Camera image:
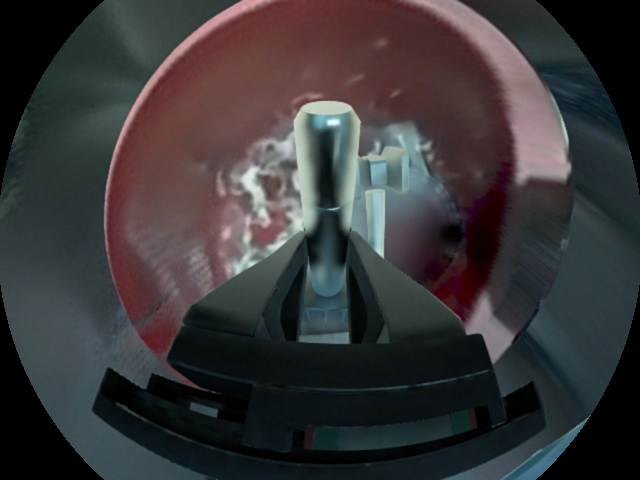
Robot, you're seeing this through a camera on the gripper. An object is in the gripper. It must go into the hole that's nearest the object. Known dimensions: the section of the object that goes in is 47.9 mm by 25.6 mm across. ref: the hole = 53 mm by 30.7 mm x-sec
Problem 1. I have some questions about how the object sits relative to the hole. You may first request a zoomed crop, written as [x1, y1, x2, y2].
[140, 50, 530, 440]
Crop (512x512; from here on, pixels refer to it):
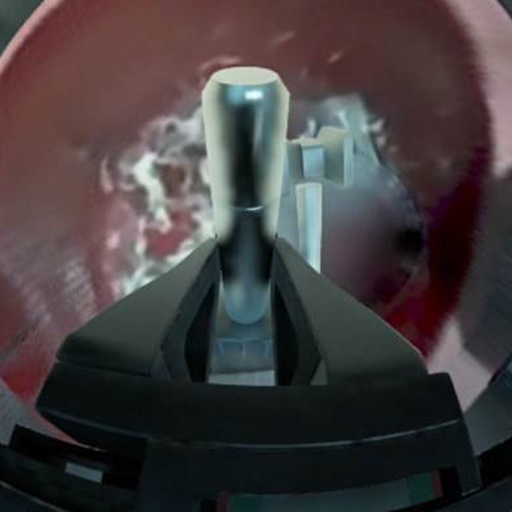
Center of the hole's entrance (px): (250, 348)
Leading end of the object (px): (245, 337)
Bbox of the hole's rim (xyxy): [207, 323, 294, 375]
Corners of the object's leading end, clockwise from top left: (207, 314), (286, 319), (286, 359), (201, 354)
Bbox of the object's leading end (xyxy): [201, 314, 286, 359]
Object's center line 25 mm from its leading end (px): (245, 318)
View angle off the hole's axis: 16 degrees
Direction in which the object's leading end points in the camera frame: [0.02, 0.63, 0.78]
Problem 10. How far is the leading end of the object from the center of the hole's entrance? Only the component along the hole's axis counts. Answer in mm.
Can't tell exactly from this far: roughly 12 to 31 mm. A closer look would settle it.
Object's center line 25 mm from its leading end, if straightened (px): (246, 320)
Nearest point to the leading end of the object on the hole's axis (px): (251, 338)
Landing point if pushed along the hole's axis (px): (244, 348)
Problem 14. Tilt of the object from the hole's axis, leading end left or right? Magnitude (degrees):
1 degree right
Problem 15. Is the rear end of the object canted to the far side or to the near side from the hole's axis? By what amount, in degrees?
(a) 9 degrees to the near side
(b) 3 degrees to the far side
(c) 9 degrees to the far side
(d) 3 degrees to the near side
b
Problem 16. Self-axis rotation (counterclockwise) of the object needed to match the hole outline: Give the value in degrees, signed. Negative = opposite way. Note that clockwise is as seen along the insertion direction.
9
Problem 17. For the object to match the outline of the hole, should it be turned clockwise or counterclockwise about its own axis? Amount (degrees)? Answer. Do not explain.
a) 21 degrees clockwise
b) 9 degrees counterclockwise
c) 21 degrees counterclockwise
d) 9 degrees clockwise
b
